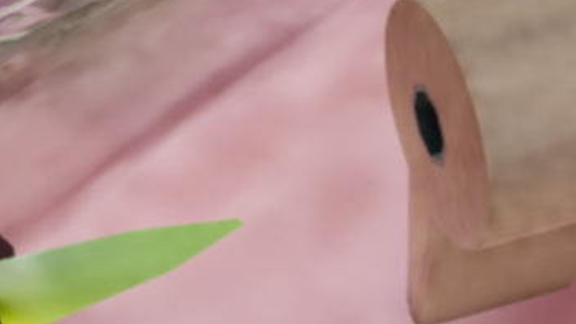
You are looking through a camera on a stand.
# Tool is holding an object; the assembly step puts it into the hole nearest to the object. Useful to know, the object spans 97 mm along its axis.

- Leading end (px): [243, 221]
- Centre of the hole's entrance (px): [428, 125]
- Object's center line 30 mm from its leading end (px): [54, 280]
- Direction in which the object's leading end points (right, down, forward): [0.95, -0.30, 0.01]
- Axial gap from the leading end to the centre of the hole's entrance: 33.6 mm
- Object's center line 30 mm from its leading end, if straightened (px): [51, 274]
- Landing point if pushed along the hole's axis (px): [455, 162]
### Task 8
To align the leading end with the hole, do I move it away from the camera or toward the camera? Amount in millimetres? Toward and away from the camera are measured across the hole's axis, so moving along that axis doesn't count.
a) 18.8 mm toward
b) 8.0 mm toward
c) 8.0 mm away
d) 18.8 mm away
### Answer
c
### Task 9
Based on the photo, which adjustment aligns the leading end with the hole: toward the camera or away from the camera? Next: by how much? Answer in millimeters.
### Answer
Away, 8.0 mm
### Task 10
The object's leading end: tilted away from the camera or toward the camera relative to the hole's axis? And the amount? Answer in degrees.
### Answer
Toward, 1°
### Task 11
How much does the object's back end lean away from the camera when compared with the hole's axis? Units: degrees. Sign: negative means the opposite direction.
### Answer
1
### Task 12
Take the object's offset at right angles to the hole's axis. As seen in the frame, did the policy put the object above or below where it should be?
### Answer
Below
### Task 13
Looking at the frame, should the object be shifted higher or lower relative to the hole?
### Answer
Higher
